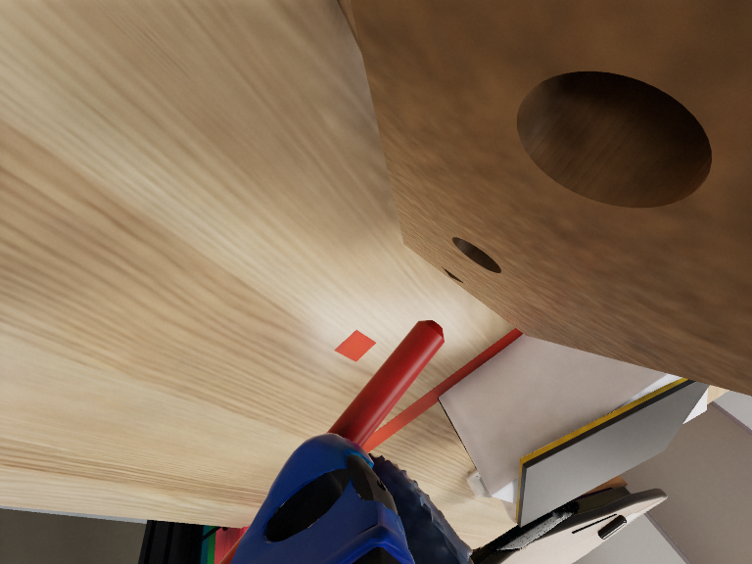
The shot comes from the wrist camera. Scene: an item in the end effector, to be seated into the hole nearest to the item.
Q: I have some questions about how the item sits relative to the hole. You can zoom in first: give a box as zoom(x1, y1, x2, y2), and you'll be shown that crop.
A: zoom(350, 140, 600, 390)
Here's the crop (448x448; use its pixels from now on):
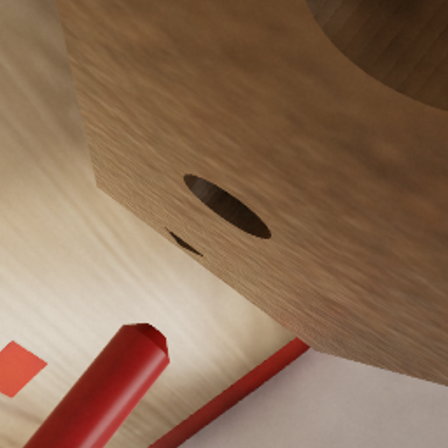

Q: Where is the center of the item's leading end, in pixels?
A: [155, 331]

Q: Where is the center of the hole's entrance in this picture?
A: [225, 206]

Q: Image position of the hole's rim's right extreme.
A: [270, 238]

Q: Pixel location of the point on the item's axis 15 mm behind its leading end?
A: [85, 419]

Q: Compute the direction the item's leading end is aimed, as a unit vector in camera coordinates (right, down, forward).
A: [0.65, -0.73, 0.21]

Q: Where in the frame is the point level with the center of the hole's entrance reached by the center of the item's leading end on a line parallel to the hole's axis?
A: [237, 227]

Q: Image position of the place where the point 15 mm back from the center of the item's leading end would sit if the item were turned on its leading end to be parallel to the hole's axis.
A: [87, 418]

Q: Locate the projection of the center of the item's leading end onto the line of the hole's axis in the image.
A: [138, 318]

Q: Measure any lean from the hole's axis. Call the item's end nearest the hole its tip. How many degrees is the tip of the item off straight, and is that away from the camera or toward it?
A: 14°, away from the camera

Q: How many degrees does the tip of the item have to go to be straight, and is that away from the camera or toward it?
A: 14°, toward the camera

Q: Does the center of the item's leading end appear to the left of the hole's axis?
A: No

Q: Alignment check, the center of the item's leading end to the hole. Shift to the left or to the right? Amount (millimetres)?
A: Left, 2.7 mm

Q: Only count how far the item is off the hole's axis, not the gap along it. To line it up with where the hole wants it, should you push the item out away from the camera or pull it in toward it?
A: Pull in
